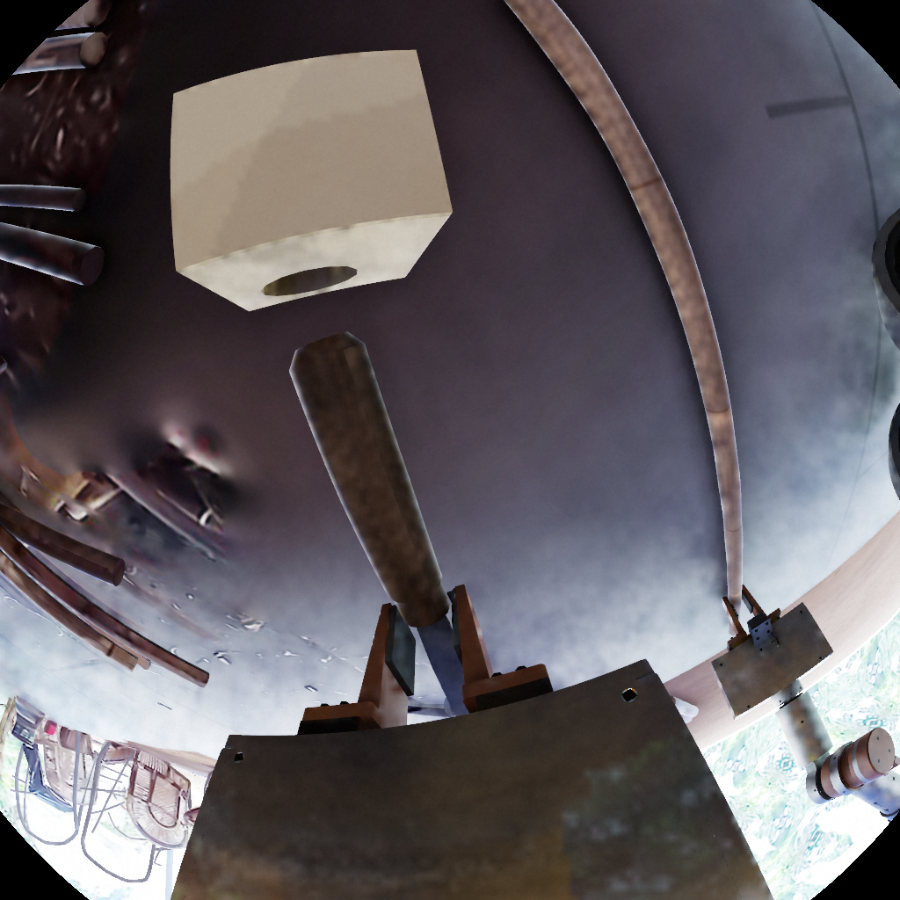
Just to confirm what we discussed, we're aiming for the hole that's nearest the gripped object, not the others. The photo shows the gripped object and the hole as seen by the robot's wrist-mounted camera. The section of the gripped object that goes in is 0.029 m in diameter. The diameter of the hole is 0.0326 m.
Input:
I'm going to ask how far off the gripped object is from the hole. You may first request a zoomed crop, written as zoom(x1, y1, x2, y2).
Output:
zoom(30, 210, 480, 660)
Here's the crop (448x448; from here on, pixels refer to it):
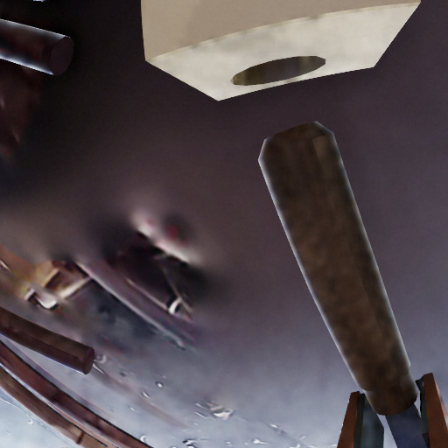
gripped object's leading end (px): (290, 130)
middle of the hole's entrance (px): (278, 71)
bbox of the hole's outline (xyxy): [230, 56, 325, 85]
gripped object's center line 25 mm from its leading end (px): (312, 195)
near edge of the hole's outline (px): (276, 59)
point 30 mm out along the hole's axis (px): (295, 159)
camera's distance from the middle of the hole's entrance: 13.6 cm
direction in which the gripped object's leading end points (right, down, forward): [-0.29, -0.91, -0.28]
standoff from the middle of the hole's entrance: 19 mm
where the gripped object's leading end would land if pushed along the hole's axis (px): (281, 78)
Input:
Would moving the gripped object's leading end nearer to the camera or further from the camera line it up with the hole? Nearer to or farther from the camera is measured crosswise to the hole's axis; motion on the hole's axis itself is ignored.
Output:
nearer
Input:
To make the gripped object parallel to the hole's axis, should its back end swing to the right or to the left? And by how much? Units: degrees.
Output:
6.8° left
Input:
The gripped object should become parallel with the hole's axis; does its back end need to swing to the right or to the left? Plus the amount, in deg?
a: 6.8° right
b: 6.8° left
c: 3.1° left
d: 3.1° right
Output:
b
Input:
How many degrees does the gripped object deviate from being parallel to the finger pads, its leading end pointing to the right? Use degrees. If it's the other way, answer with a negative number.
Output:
0.5
